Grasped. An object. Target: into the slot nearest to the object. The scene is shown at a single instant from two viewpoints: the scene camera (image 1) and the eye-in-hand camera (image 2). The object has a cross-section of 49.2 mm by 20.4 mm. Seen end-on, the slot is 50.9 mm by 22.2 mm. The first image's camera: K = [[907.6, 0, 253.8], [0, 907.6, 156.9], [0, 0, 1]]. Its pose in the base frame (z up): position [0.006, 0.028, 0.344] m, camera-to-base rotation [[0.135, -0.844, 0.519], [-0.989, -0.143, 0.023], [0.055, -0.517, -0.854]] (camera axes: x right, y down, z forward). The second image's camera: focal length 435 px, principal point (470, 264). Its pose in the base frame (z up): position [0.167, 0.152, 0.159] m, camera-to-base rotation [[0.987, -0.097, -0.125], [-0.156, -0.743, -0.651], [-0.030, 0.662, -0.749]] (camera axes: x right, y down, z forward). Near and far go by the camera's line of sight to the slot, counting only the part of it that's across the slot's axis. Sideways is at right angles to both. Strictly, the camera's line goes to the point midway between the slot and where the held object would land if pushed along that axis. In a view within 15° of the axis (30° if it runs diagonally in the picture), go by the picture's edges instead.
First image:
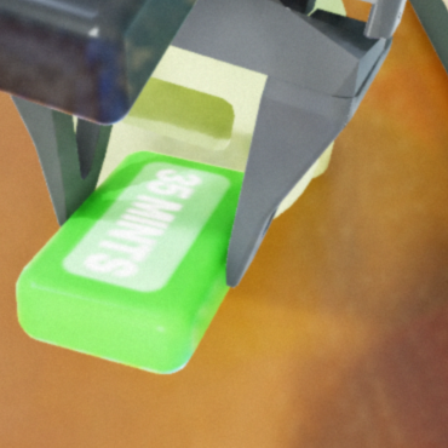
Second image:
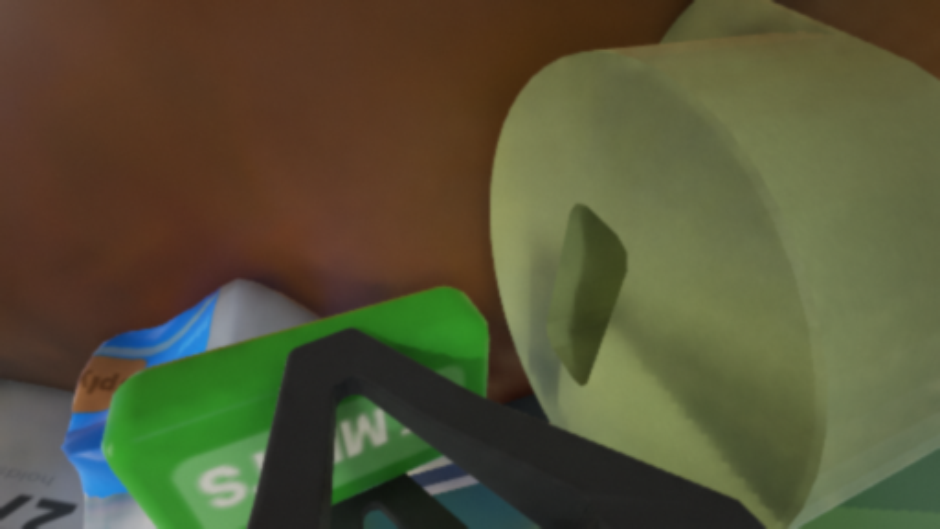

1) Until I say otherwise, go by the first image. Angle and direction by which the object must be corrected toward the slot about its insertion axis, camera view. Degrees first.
7° clockwise

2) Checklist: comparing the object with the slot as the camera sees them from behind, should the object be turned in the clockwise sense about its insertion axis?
Yes

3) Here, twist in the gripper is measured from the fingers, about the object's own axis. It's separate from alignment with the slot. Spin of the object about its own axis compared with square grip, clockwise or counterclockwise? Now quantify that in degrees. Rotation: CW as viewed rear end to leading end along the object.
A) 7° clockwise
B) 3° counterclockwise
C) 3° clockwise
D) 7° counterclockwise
D

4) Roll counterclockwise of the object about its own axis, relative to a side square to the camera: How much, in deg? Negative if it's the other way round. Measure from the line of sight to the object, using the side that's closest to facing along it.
+28

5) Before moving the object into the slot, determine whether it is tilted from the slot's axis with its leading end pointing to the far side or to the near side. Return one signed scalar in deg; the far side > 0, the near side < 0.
+3

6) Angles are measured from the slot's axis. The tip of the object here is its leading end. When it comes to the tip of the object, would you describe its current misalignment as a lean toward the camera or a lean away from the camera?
Away
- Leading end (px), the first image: (200, 182)
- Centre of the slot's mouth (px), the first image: (162, 108)
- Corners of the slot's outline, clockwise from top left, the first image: (96, 60), (237, 102), (227, 154), (92, 113)
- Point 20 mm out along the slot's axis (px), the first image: (141, 138)
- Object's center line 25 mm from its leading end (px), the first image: (172, 222)
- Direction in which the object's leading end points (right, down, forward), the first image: [0.30, -0.46, 0.84]
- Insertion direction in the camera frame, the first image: [0.26, -0.54, 0.80]
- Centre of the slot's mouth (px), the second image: (579, 302)
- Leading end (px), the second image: (476, 362)
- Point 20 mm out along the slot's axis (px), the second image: (507, 323)
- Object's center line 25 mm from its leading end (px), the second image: (391, 392)
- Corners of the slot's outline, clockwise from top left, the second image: (573, 193), (634, 251), (583, 394), (543, 335)
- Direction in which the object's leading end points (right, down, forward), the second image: [0.90, -0.24, 0.38]
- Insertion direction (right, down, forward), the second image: [0.93, -0.23, 0.29]
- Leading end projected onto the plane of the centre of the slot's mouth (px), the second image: (551, 338)
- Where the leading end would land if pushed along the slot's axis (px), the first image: (222, 144)
